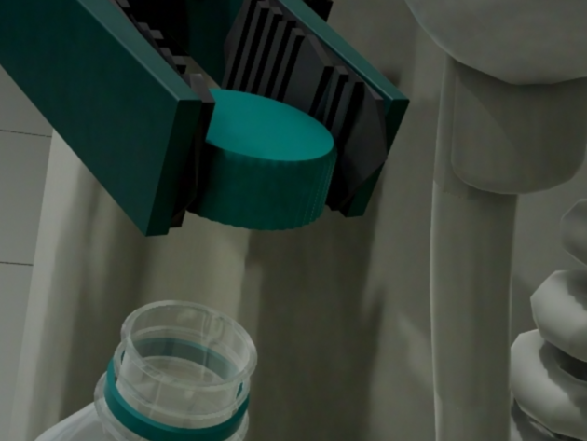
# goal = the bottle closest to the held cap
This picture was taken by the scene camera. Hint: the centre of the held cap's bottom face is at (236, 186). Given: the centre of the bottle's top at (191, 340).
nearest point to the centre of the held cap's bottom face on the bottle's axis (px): (234, 184)
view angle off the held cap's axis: 66°

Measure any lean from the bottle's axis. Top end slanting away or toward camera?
away

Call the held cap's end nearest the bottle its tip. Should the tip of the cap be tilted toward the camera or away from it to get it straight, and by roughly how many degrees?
Away from the camera, 3°
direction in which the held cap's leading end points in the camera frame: [-0.23, 0.81, 0.54]
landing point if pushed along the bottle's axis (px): (192, 342)

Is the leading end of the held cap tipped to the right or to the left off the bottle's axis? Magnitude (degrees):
right, 3°

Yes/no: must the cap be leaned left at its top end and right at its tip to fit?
no
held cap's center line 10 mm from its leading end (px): (248, 133)
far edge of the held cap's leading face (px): (246, 152)
